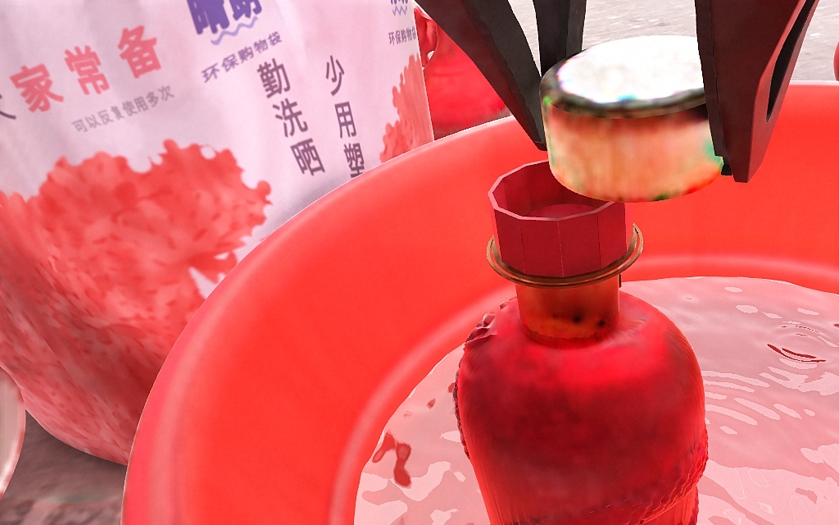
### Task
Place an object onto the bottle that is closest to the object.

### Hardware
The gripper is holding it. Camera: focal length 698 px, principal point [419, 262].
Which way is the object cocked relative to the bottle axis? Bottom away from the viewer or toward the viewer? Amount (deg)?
5 degrees away
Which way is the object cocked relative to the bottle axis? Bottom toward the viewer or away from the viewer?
away
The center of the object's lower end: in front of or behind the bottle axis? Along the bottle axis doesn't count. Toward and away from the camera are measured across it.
in front
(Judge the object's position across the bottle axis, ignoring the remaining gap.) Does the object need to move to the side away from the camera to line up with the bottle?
Yes
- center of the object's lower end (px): [640, 155]
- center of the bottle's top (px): [557, 186]
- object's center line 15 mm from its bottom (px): [638, 100]
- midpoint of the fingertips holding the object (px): [642, 152]
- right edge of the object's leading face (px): [736, 145]
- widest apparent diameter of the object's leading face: 189 px
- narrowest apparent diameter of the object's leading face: 88 px
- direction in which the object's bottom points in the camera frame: [0.21, 0.79, 0.57]
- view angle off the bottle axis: 64 degrees
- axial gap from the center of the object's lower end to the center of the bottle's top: 12.5 mm
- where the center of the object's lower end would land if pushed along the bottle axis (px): [641, 199]
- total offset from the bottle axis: 24.8 mm
